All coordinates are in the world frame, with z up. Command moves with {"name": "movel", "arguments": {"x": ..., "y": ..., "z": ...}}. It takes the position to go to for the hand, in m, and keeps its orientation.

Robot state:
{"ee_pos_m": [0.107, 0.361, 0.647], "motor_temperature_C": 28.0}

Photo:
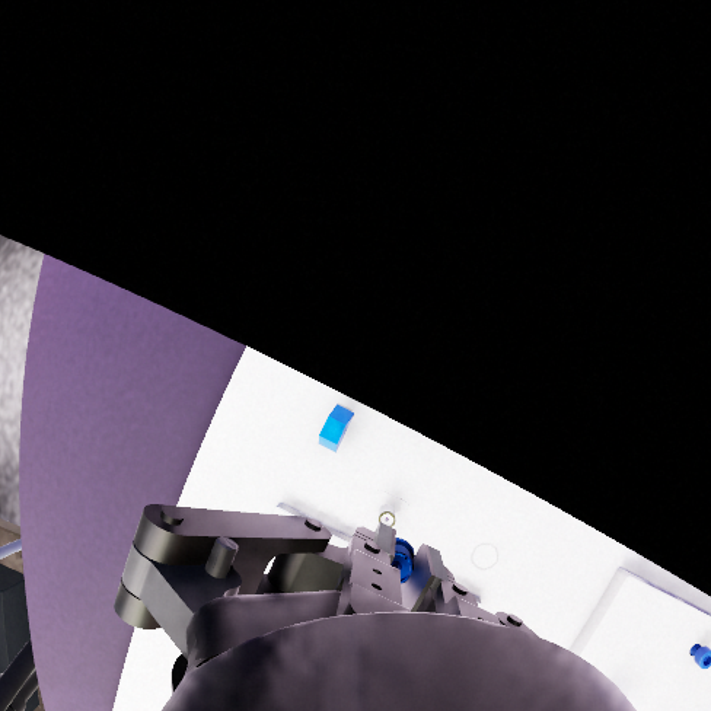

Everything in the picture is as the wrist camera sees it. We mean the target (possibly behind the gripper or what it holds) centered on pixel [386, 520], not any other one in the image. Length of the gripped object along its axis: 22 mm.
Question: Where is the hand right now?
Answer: [0.107, 0.361, 0.647]
